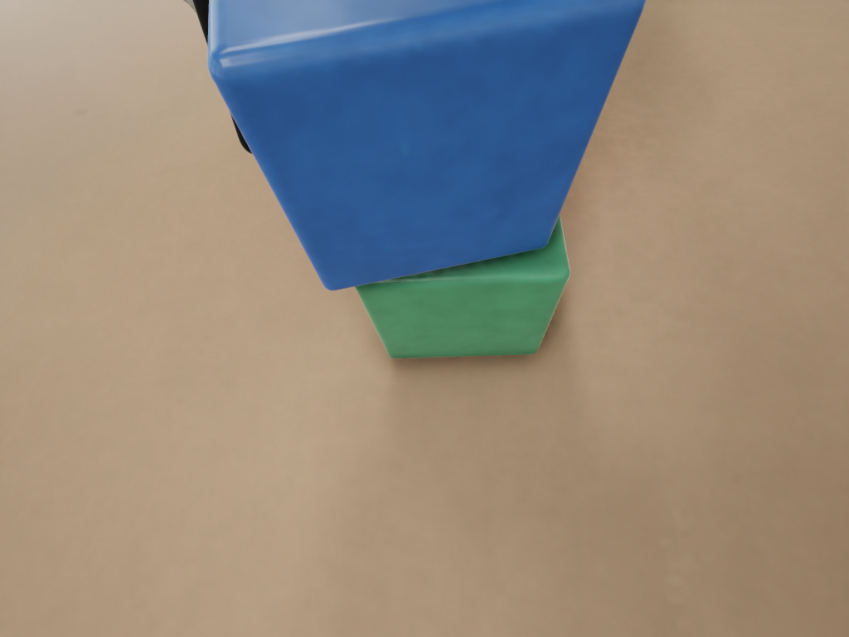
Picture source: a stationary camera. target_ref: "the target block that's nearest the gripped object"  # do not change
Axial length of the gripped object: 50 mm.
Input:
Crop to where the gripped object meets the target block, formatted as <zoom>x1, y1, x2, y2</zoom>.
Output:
<zoom>180, 0, 640, 460</zoom>
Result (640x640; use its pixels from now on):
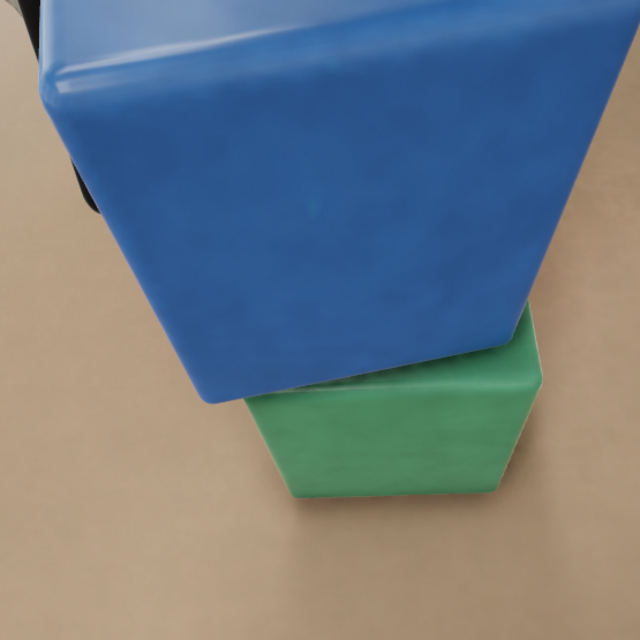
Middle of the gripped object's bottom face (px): (328, 260)
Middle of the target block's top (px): (384, 272)
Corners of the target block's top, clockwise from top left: (258, 187), (506, 167), (547, 382), (238, 396)
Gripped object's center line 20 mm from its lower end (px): (320, 160)
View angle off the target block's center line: 43 deg
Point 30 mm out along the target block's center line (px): (378, 110)
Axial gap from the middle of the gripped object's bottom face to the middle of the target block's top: 4.0 mm
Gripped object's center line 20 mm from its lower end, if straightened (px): (312, 158)
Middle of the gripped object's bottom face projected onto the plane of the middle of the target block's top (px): (331, 276)
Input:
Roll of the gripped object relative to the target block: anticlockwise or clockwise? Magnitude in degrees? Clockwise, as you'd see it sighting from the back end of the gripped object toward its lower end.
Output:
12 deg anticlockwise
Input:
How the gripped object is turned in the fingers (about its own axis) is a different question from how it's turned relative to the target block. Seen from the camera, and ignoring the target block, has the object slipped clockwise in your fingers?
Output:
No
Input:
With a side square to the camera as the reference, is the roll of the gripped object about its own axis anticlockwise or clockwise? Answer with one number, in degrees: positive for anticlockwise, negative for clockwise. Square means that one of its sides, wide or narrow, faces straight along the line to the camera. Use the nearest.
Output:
8
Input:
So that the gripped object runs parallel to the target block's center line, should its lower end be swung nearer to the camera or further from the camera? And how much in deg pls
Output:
1 deg nearer
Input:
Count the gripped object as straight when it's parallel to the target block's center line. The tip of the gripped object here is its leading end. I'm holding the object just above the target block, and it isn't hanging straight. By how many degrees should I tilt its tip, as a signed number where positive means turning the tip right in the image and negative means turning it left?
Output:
3°
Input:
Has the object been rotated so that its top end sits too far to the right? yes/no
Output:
yes
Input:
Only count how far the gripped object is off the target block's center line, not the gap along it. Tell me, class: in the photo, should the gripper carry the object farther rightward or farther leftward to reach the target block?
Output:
It should carry it farther rightward.
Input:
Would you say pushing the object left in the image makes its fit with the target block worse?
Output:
Yes
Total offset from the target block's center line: 9.6 mm
